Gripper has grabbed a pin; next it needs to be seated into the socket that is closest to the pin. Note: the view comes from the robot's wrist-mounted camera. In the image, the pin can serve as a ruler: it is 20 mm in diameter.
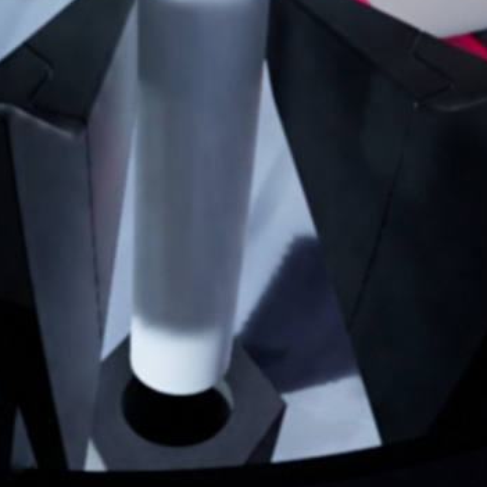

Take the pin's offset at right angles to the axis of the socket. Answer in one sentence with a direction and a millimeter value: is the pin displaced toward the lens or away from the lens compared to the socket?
It is displaced 6.0 mm away from the lens.

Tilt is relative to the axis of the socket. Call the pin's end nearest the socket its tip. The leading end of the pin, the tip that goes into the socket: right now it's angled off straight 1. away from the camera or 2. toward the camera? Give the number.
2

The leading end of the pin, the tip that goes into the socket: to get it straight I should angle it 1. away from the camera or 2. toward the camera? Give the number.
1

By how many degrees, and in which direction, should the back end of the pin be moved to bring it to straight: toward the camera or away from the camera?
5.7°, toward the camera
